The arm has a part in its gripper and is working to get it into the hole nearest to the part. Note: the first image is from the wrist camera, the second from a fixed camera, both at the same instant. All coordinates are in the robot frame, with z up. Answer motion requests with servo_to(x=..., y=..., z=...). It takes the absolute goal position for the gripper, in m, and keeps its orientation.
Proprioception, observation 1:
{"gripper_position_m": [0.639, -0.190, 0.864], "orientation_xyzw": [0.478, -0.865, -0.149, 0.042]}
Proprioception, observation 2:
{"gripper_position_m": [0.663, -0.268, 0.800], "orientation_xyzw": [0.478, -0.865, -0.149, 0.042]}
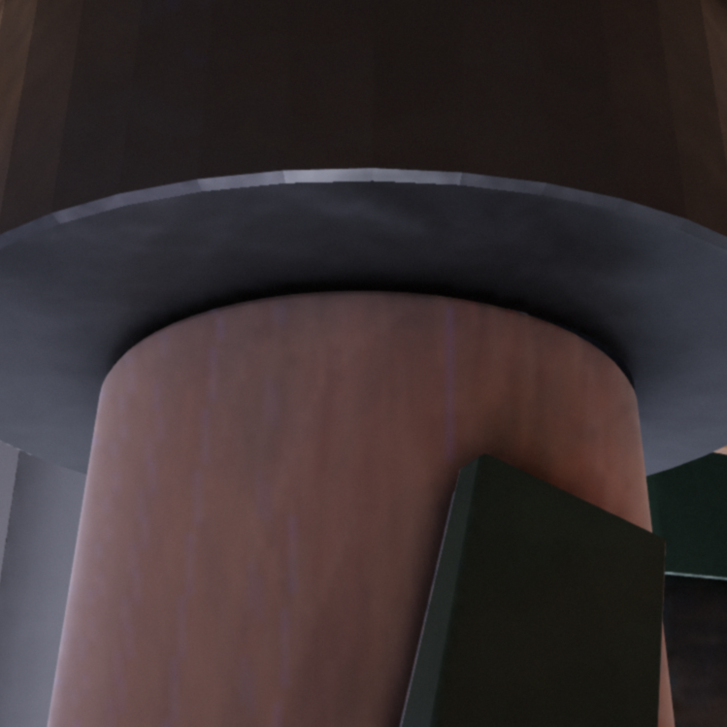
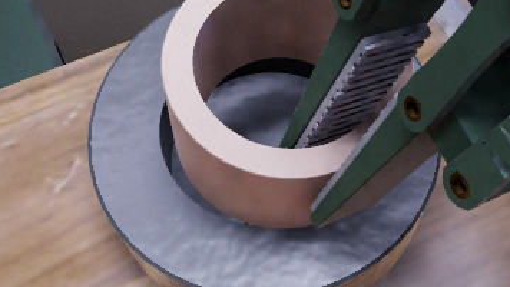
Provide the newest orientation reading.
[0.478, -0.865, -0.149, 0.042]
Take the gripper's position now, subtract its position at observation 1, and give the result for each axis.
[0.024, -0.078, -0.064]
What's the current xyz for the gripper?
[0.663, -0.268, 0.800]
